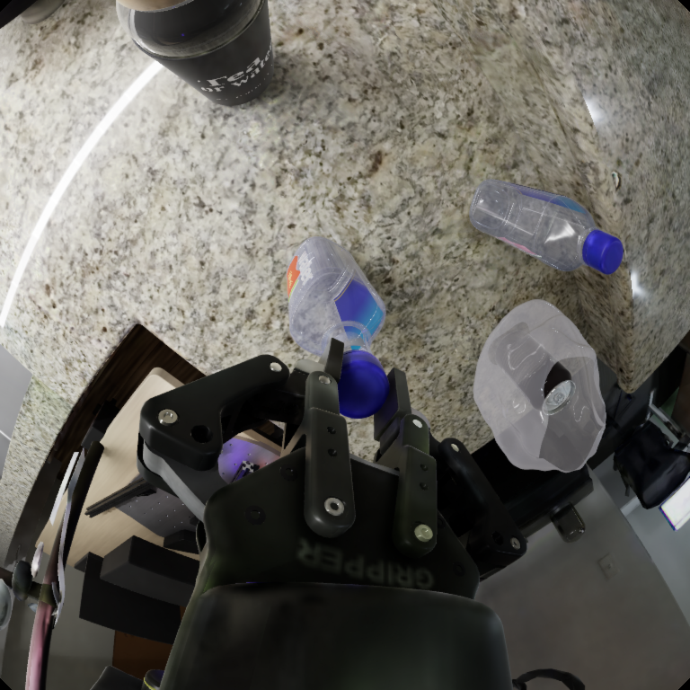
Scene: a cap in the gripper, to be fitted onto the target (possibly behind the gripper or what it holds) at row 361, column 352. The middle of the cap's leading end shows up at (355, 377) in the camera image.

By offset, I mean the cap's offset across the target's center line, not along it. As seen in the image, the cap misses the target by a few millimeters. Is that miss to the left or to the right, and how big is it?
To the left, 1 mm
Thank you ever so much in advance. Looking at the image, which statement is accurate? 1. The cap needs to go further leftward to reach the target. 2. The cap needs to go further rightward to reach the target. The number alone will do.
2
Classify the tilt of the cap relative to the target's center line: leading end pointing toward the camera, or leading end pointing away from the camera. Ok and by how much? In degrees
19.2° away
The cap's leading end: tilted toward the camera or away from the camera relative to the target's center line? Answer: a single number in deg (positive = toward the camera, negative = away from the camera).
-19.2
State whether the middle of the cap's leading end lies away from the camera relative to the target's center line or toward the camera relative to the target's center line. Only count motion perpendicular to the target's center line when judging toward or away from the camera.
Toward
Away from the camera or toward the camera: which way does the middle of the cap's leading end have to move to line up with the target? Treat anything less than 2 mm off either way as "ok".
Away
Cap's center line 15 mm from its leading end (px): (358, 387)
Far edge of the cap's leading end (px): (363, 402)
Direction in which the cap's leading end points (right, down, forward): [-0.06, -0.24, 0.97]
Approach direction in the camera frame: [-0.17, -0.52, 0.84]
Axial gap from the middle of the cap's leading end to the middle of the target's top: 20 mm
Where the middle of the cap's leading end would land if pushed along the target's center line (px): (348, 356)
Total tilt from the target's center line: 19.2°
